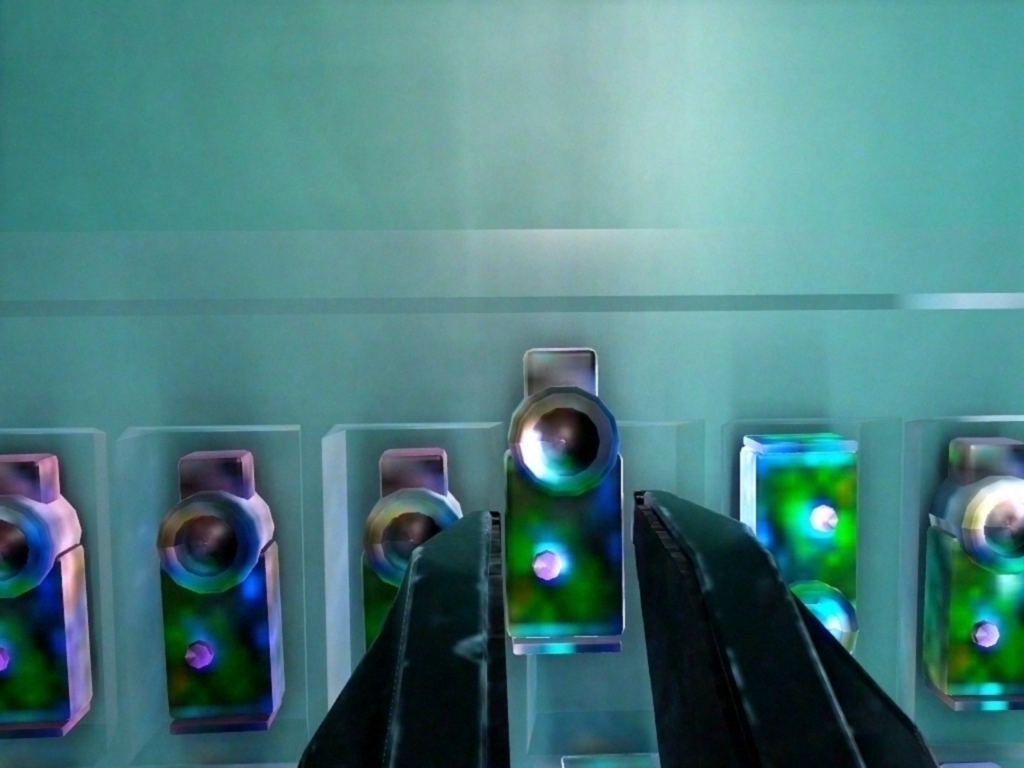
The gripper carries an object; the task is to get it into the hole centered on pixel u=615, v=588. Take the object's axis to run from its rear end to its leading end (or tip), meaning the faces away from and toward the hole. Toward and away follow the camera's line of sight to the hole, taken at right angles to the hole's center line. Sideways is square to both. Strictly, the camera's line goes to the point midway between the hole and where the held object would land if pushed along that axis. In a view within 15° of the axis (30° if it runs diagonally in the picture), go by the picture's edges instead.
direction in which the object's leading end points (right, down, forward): [-0.02, -0.03, 1.00]
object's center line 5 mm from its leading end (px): (563, 497)
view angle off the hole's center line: 19°
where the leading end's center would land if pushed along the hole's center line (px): (557, 486)
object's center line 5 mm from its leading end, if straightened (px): (564, 499)

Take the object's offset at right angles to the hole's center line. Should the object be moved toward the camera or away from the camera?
away from the camera

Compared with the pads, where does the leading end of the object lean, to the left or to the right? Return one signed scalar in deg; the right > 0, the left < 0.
0
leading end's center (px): (560, 490)
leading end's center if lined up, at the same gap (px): (619, 596)

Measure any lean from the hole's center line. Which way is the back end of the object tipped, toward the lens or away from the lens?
Toward the lens

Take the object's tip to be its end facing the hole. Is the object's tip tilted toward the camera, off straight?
No.
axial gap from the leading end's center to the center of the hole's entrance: 3.0 mm
